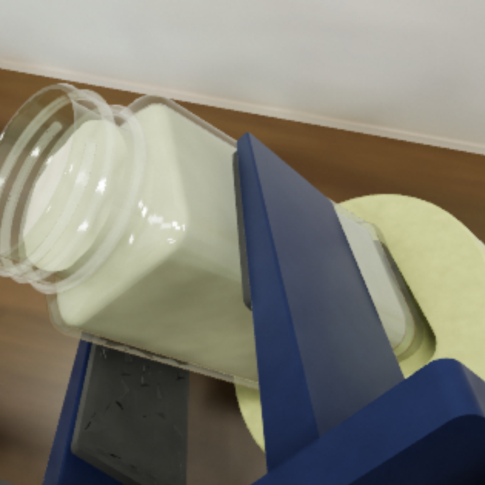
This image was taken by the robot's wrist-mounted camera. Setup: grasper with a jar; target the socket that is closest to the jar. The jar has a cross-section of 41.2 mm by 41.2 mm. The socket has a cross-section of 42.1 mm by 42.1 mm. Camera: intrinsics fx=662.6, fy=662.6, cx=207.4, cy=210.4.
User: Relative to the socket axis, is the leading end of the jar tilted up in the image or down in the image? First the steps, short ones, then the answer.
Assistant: Leading end at (338, 313)
50 mm back along its center line: (211, 255)
If it were straight, that would be at (218, 240)
The difference has a component of 16.5 px down in the image
At about 4.41 px/mm, that's 16.5 / 4.41 = 3.7 mm
Its back end leans asin(3.7 / 50) = 4° that way, so its leading end points up in the image
Answer: Up
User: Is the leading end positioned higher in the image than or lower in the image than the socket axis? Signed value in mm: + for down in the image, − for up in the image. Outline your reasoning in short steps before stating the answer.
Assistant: Leading end at (338, 313), socket at (347, 328)
Gap along the axis ≈ 6.9 mm
Pushed straight in, it lands at (352, 321)
Its miss has a component of 9.0 px up in the image
Scale that way ≈ 3.58 px/mm
Offset = 9.0 / 3.58 = 2.5 mm
Answer: -2.5
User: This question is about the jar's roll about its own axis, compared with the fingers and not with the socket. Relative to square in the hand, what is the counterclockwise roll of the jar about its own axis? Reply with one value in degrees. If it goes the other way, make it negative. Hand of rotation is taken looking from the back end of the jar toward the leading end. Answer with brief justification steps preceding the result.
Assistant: Across its leading end, its midline runs from (282, 347) to (400, 275)
Square in the fingers, that would run from (284, 354) to (397, 267)
So it's rolled about 7° clockwise
Answer: -7
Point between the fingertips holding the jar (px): (209, 246)
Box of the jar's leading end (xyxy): [265, 214, 431, 415]
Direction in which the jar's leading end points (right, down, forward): [0.70, 0.35, 0.62]
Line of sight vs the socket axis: 37 degrees
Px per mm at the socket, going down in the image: 3.6
